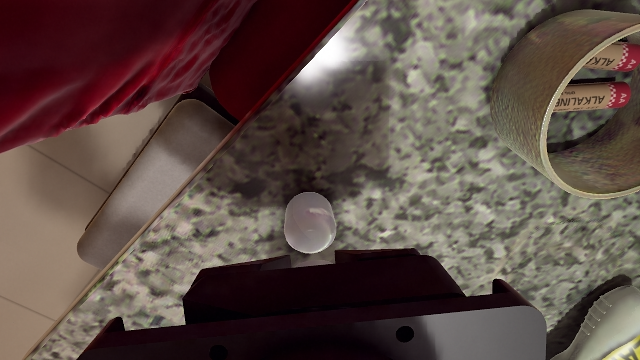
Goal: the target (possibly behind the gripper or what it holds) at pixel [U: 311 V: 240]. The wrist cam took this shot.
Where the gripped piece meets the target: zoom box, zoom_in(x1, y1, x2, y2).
zoom_in(260, 210, 360, 310)
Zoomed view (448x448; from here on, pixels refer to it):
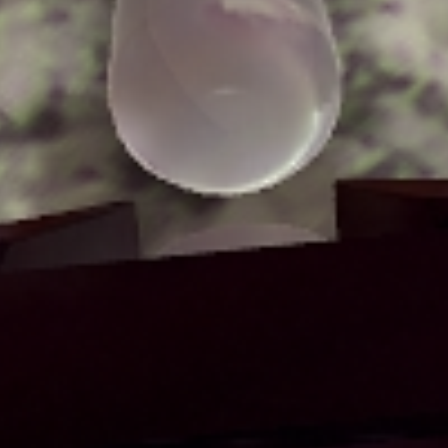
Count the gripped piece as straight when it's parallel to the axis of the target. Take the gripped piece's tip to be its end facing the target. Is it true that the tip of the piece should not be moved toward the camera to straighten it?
Yes
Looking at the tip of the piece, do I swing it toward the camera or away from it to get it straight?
Away
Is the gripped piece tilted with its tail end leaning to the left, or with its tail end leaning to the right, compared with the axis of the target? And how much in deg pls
0°
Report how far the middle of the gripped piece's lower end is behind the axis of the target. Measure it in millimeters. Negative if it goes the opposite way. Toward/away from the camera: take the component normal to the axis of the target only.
-0.2
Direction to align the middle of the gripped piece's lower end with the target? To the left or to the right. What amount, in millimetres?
left, 0.1 mm
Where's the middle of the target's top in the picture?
(229, 134)
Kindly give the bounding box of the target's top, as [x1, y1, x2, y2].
[159, 76, 298, 191]
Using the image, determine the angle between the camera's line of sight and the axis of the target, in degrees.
36°
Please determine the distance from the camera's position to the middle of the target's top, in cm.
21.6 cm
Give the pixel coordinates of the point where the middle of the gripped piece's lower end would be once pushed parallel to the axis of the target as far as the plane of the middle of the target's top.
(230, 133)
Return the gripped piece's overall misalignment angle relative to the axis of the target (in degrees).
22°
